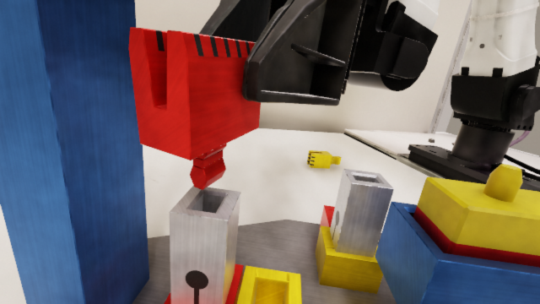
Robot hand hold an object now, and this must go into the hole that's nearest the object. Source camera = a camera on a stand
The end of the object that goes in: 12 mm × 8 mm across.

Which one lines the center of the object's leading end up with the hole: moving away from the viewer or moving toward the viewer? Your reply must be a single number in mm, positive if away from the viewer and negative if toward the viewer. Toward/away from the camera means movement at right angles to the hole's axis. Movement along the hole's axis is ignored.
-3.1
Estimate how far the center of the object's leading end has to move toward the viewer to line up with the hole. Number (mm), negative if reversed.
3.1
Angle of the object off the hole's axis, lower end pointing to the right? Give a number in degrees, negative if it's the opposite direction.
2
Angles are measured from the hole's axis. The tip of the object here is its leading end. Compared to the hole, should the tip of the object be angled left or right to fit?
Left.
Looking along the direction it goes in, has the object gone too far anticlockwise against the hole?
No
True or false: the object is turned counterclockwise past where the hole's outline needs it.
False
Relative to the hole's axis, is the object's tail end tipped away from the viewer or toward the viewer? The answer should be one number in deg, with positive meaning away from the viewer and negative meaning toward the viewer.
-5
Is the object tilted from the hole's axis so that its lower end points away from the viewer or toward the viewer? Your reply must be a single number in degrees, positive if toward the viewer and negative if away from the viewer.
-5
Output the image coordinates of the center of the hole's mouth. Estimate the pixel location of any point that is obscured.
(208,200)
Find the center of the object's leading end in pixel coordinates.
(208,182)
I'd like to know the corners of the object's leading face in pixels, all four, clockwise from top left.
(192,186), (212,174), (223,177), (203,191)
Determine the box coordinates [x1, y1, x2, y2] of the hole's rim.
[187, 190, 226, 212]
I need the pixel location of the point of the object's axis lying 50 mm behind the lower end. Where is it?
(208,42)
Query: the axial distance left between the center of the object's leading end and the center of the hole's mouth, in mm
6.4 mm
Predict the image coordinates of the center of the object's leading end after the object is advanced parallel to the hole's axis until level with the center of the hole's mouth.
(208,196)
